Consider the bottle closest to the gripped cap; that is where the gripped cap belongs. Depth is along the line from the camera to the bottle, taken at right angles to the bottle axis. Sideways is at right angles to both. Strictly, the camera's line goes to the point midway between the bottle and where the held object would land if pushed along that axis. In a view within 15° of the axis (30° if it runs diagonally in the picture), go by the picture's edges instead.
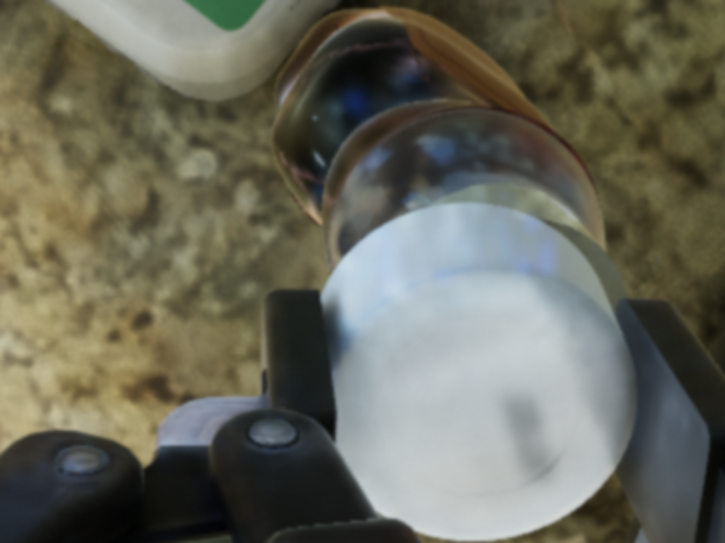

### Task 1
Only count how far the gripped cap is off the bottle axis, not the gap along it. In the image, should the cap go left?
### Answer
No
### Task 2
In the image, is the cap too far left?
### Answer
Yes
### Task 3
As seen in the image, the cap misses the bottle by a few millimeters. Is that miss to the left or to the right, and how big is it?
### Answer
To the left, 7.8 mm
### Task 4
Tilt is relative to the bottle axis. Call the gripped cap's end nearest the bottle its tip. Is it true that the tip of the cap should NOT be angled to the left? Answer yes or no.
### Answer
no
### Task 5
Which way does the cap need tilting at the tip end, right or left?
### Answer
Left
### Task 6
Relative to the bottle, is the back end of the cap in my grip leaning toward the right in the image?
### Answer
No
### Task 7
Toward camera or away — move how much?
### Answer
10.4 mm away from the camera.
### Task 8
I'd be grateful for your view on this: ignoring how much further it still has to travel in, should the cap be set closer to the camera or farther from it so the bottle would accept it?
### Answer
farther
